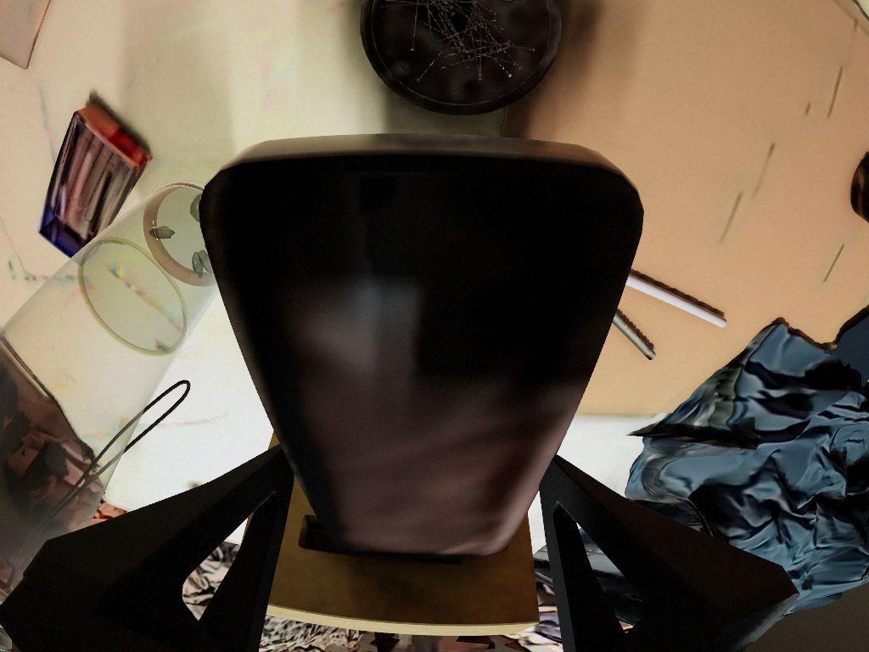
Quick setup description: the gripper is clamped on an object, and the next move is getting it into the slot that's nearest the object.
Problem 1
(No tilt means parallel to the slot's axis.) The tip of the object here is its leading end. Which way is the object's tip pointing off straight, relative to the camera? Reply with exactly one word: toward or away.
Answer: away
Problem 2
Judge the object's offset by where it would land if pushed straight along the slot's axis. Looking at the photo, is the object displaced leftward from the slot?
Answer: No
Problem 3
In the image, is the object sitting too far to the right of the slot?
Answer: Yes
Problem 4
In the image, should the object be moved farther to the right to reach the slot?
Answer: No
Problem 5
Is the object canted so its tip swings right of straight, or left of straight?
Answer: Right
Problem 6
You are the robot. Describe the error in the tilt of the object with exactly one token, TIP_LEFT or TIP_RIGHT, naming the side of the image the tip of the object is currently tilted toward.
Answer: TIP_RIGHT
